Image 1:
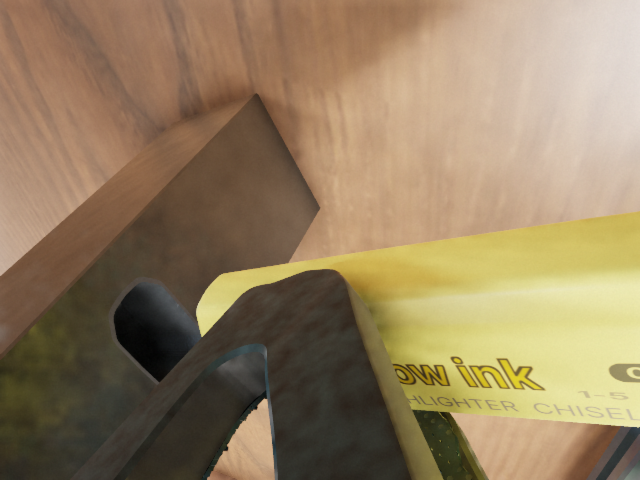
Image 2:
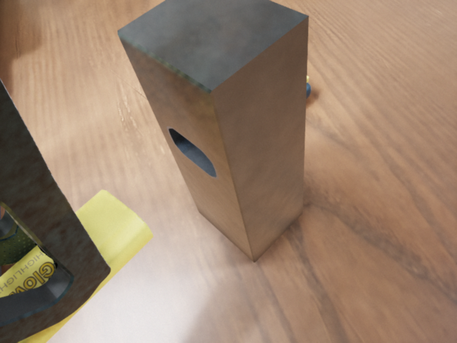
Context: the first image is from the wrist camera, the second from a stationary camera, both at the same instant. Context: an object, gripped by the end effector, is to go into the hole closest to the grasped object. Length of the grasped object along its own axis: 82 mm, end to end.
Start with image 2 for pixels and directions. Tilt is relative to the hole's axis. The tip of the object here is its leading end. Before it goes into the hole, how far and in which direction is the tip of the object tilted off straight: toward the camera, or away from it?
7.8° away from the camera
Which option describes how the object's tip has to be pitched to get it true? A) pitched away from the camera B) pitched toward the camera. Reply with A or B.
B
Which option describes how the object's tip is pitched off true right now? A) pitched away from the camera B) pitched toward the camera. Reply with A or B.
A
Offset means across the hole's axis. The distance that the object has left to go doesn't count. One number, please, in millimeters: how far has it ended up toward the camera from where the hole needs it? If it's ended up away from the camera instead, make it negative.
+7 mm
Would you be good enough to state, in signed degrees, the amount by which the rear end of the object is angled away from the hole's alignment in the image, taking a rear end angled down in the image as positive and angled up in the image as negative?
+2.8°
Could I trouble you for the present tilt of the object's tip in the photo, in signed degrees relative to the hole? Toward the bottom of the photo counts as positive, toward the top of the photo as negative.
-2.8°
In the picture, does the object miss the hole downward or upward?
It misses downward in the picture.
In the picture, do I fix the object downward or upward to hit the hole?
Fix it upward in the picture.
